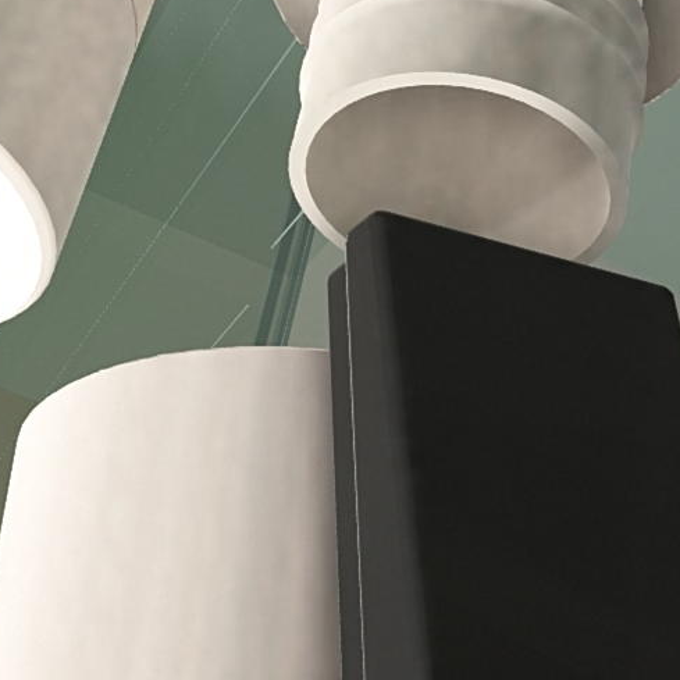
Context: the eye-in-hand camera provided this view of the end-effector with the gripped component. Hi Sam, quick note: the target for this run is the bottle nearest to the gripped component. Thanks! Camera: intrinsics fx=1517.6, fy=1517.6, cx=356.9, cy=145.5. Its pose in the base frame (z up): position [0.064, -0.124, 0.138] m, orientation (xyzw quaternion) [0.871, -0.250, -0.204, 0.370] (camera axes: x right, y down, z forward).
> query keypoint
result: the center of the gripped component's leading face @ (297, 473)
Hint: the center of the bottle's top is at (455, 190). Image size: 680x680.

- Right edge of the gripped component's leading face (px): (572, 492)
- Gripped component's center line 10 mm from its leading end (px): (288, 609)
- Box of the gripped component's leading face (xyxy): [18, 343, 576, 569]
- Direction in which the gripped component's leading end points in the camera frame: [0.04, -0.82, 0.57]
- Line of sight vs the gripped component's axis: 67.3 deg
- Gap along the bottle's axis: 21 mm
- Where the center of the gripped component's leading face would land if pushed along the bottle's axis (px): (347, 248)
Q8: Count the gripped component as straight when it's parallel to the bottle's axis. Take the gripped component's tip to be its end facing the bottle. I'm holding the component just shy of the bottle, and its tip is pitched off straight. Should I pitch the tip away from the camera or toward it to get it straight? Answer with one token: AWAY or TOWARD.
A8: AWAY
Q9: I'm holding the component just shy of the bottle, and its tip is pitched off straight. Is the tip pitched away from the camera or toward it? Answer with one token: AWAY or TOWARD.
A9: TOWARD
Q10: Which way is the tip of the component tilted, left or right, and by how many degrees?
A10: Left, 7.9 degrees
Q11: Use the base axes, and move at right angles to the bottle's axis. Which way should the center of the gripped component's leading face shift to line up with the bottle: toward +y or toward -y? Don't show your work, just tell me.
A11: +y
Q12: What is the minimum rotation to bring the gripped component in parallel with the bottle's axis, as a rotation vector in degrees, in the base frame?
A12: [-9, -3, 0]
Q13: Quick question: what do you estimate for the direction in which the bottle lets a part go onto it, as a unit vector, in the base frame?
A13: [0.00, 0.00, -1.00]
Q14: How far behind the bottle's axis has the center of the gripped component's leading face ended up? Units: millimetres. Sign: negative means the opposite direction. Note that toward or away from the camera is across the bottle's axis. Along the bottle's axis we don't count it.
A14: 10
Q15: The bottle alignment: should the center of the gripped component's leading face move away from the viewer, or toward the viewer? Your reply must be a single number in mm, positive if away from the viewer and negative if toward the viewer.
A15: -10
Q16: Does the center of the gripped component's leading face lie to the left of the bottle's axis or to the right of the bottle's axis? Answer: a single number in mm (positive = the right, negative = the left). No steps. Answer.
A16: -7
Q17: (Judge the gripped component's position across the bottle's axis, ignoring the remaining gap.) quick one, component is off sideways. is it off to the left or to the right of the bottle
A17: to the left
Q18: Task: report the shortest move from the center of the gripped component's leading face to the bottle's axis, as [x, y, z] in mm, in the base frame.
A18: [12.2, 2.4, 0.0]
